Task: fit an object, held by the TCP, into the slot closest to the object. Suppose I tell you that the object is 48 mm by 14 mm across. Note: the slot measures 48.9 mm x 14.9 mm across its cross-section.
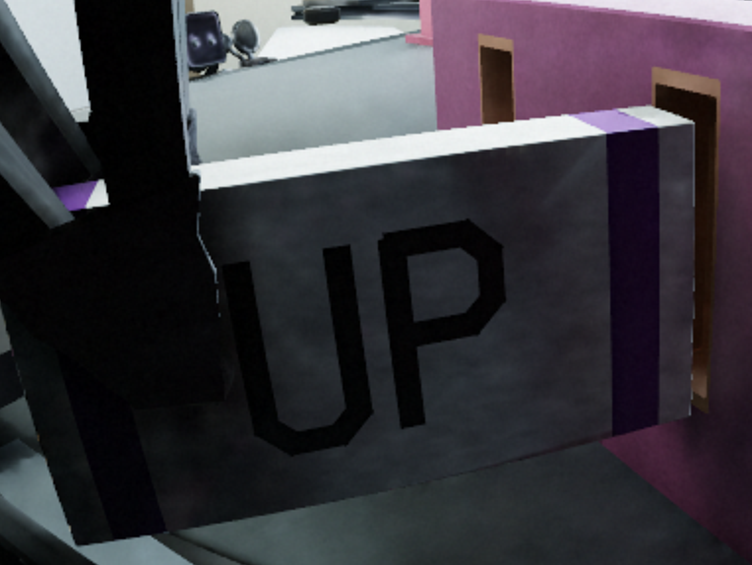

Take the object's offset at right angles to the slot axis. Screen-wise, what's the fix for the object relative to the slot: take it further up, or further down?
Take it further up on the screen.
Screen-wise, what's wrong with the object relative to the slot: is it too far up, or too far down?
It's too far down on the screen.
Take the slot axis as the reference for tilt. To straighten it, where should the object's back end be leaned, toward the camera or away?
It should be leaned toward the camera.
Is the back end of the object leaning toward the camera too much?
No
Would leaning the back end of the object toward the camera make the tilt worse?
No
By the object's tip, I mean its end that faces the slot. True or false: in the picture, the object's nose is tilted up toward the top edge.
False
